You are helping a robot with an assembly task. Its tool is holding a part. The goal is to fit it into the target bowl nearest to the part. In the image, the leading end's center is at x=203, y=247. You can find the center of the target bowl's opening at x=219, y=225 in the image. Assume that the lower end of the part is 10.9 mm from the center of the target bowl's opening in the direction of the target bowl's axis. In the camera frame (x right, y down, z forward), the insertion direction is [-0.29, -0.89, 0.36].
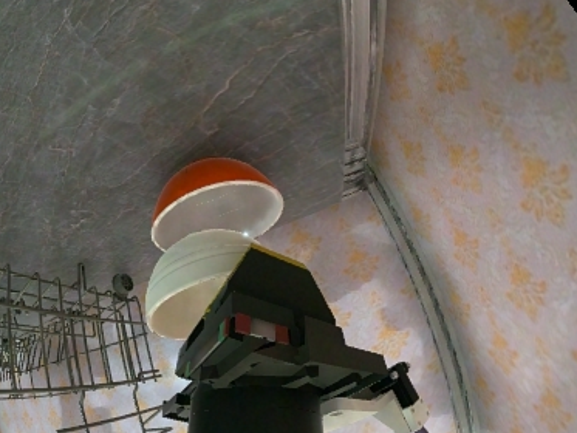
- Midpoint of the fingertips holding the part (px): x=255, y=257
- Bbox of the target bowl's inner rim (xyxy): [155, 185, 280, 255]
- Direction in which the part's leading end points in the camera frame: [-0.29, -0.80, 0.53]
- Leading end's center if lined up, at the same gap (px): x=223, y=236
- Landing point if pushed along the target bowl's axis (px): x=200, y=236
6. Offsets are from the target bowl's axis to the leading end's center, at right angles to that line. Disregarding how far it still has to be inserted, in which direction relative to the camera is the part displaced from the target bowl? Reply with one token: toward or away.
away
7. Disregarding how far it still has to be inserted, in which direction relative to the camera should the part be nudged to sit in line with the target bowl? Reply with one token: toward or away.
toward
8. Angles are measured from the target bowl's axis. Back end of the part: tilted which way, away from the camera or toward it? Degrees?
Toward the camera, 11°
